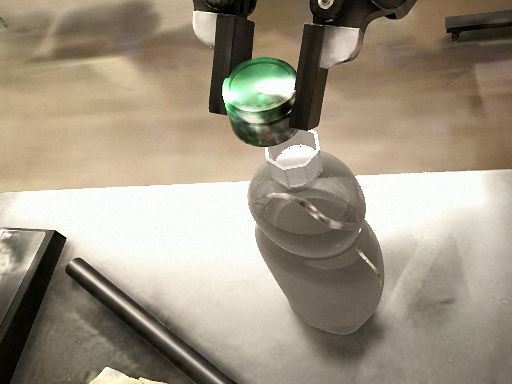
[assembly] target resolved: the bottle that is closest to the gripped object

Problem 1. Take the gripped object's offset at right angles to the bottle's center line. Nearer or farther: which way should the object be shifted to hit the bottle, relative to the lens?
Nearer

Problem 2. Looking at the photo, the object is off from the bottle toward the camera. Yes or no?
No

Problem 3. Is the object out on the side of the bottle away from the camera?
Yes

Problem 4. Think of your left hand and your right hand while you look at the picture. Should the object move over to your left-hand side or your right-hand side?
It should move over to the right-hand side.

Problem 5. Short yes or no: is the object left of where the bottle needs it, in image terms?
Yes

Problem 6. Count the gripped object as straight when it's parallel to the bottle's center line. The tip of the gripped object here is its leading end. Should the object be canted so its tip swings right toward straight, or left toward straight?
Right
